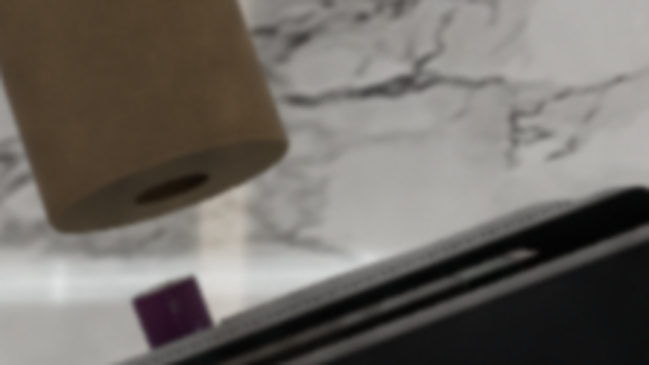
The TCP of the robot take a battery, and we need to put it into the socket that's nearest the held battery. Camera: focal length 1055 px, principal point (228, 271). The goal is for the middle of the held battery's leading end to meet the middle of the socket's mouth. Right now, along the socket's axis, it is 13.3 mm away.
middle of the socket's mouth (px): (171, 189)
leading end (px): (161, 283)
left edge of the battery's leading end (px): (128, 296)
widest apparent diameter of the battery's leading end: 70 px
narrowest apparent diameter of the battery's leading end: 5 px
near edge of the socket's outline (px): (169, 180)
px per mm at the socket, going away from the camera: 1.4
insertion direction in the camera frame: [-0.33, -0.94, 0.11]
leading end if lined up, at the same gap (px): (200, 272)
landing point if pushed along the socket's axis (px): (132, 199)
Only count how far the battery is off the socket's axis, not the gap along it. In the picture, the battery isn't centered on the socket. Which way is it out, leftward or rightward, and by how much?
Leftward, 6.0 mm
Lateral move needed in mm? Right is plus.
6.0 mm
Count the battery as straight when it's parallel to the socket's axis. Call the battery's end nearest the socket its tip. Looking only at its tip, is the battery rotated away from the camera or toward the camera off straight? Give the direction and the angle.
Toward the camera, 11.2°
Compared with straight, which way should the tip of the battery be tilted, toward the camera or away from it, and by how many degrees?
Away from the camera, 11.2°
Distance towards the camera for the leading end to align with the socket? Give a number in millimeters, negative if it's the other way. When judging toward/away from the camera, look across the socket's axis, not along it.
-1.8
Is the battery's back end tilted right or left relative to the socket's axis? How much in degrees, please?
2.5° right
